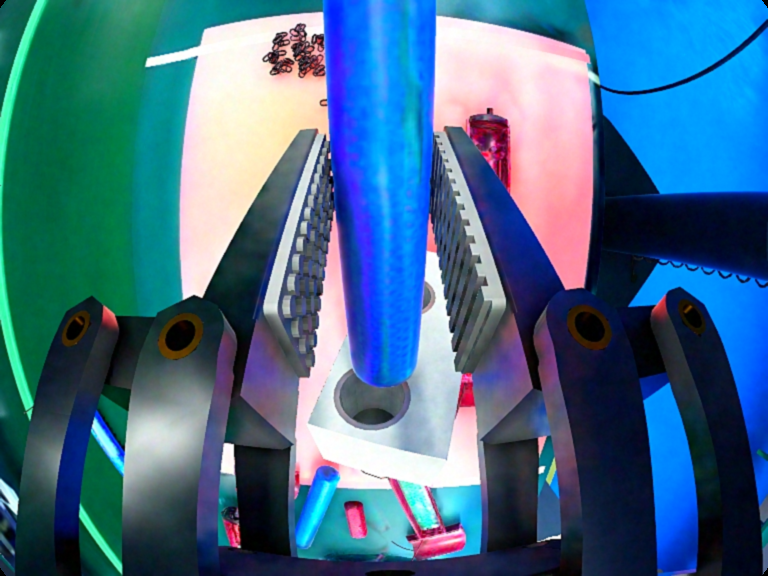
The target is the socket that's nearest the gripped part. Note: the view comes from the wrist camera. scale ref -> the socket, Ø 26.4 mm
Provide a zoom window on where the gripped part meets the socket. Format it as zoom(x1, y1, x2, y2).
zoom(200, 80, 550, 430)
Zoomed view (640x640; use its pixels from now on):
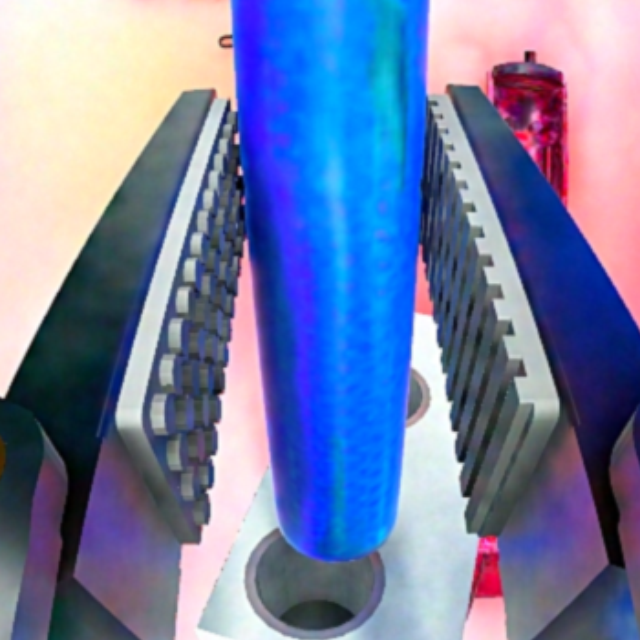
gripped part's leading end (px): (337, 520)
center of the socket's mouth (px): (314, 576)
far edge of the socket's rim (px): (314, 526)
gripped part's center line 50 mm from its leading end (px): (334, 310)
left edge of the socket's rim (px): (254, 576)
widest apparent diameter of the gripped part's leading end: 114 px
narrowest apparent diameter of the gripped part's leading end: 88 px
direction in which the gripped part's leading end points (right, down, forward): [0.01, 0.80, 0.61]
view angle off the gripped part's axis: 39°
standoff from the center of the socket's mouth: 13.8 mm
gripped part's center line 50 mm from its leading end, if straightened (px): (340, 330)
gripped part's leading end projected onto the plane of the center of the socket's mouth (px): (336, 553)
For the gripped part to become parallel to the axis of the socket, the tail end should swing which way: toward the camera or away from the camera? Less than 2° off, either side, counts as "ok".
toward
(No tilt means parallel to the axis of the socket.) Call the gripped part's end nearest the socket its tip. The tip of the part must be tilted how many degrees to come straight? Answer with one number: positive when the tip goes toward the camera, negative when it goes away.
-6°
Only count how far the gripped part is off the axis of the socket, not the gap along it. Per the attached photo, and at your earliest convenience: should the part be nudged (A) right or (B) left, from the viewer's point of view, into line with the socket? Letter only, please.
B
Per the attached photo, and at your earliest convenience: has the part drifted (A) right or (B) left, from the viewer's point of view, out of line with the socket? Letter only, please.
A
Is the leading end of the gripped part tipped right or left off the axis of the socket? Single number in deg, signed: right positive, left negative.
1
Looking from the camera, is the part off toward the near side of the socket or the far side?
Far side
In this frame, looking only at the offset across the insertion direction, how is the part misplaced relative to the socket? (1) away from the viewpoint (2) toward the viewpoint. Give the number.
1
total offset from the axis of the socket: 7.8 mm
